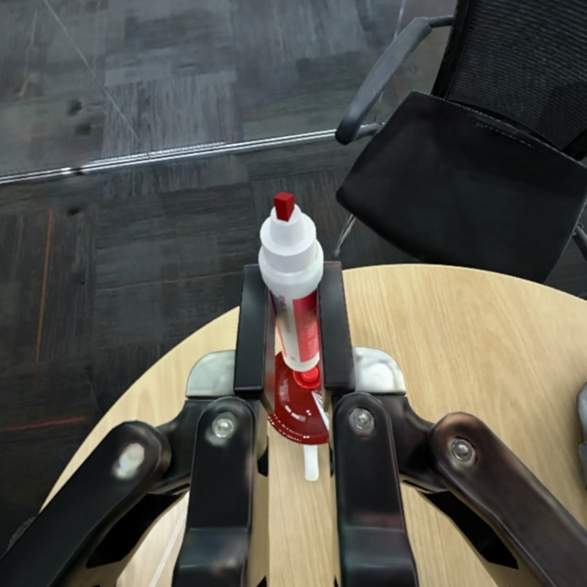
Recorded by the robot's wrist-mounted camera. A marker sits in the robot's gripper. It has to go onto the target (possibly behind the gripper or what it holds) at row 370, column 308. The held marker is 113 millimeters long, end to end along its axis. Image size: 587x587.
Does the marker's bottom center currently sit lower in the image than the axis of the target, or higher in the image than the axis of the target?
higher

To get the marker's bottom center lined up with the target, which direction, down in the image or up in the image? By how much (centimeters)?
0.60 cm down

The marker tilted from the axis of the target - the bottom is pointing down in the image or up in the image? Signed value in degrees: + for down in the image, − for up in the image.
8

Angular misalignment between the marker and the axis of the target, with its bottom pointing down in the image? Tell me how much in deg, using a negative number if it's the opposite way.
8
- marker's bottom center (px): [301, 353]
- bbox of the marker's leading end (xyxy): [283, 336, 319, 371]
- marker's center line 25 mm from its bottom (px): [299, 337]
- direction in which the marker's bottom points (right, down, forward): [0.05, 0.44, 0.90]

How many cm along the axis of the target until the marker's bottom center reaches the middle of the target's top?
Can't tell exactly when looking along the axis: about 1.30 to 3.40 cm. A look from the side would help.
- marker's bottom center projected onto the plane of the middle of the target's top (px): [302, 360]
